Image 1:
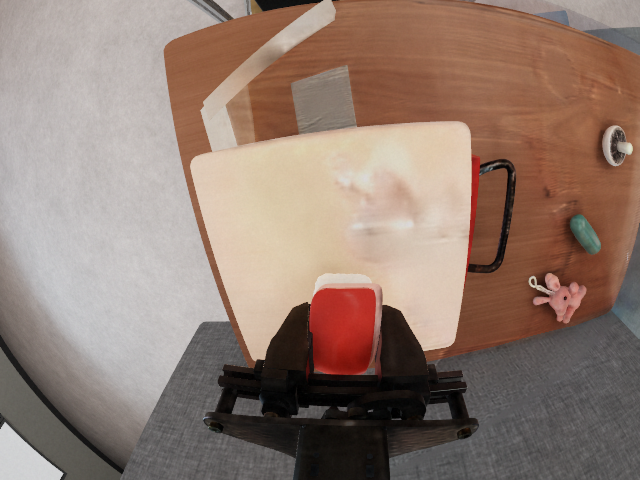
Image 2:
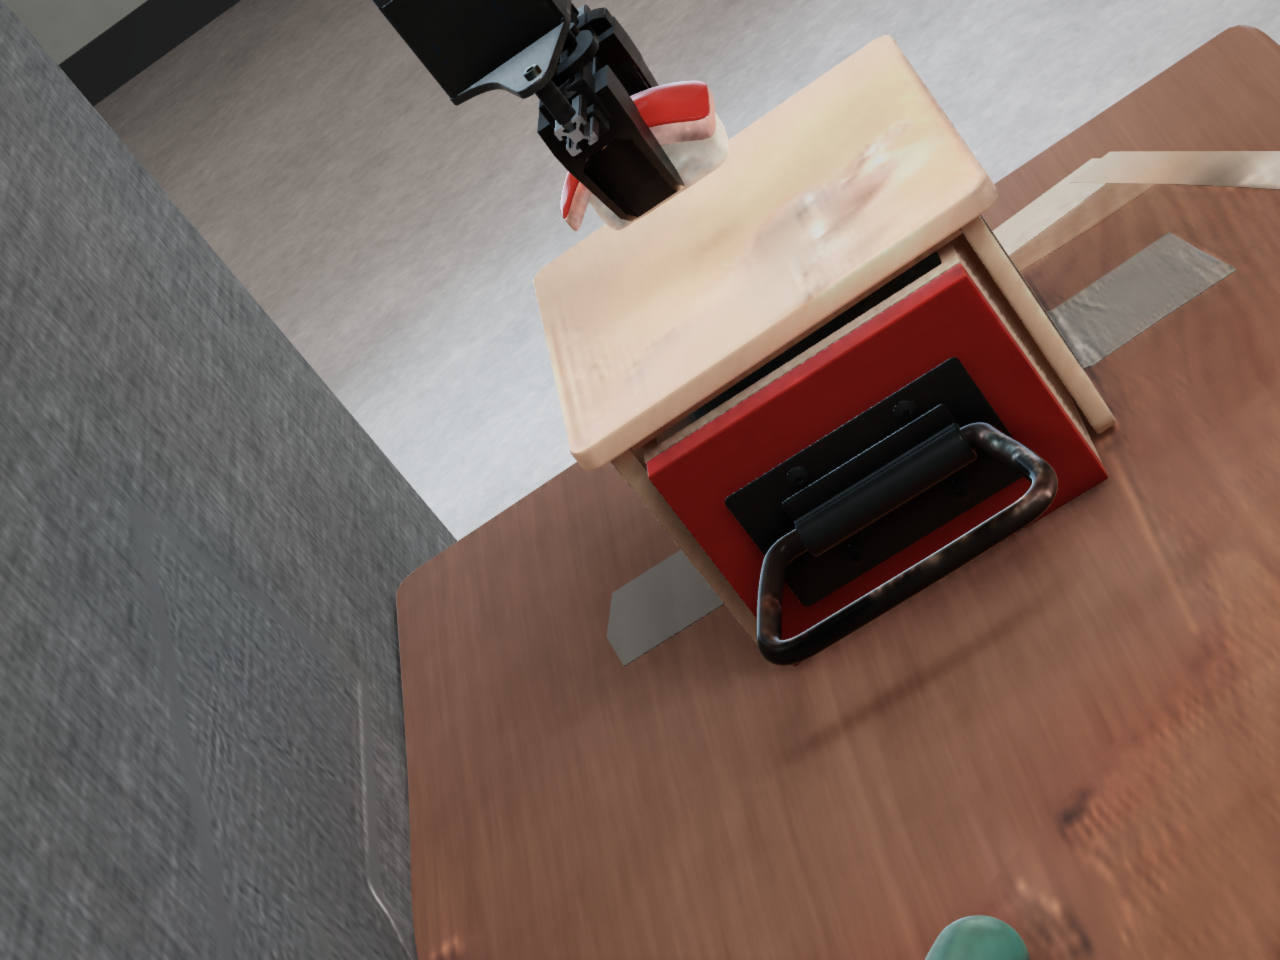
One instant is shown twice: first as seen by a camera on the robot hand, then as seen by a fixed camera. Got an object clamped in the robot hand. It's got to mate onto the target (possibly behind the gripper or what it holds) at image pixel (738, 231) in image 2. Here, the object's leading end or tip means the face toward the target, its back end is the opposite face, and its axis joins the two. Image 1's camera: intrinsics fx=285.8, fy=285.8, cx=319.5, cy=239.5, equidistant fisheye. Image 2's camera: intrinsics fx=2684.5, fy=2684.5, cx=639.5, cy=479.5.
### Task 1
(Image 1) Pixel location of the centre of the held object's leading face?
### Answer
(343, 310)
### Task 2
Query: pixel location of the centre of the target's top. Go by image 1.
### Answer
(343, 269)
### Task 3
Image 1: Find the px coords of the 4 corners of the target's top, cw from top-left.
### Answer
(186, 158), (471, 121), (454, 346), (253, 363)
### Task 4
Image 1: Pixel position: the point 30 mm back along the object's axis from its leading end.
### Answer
(342, 353)
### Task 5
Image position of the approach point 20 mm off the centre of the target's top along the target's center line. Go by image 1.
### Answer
(344, 289)
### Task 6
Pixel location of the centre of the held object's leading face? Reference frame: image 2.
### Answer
(671, 183)
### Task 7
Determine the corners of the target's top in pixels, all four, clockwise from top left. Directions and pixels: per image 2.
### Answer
(528, 274), (887, 28), (990, 178), (570, 460)
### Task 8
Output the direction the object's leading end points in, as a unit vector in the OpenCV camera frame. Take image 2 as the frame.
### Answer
[0.58, 0.71, 0.40]
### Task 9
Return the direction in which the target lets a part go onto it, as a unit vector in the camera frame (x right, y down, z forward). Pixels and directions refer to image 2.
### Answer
[0.56, 0.71, 0.43]
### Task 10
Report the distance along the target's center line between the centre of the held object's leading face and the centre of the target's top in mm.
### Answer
26.7 mm
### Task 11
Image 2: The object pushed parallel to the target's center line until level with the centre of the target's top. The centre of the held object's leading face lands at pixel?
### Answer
(715, 244)
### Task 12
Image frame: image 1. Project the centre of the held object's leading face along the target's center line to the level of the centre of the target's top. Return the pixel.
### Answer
(342, 282)
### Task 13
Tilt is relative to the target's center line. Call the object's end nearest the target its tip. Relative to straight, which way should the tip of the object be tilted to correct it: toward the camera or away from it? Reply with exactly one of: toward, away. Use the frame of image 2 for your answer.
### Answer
away
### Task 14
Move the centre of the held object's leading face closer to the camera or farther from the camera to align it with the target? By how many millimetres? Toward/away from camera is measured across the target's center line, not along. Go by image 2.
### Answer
closer, 2.4 mm
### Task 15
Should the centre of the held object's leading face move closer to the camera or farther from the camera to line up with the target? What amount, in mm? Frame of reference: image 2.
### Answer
closer, 2.4 mm
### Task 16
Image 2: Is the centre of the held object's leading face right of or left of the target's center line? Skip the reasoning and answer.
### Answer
left
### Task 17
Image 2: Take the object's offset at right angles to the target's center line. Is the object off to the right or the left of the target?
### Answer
It's off to the left.
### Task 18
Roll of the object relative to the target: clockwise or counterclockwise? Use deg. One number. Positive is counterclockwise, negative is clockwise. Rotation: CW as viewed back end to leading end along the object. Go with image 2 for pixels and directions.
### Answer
-7.3
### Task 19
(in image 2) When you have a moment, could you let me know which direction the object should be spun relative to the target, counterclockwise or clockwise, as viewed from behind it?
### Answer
Counterclockwise
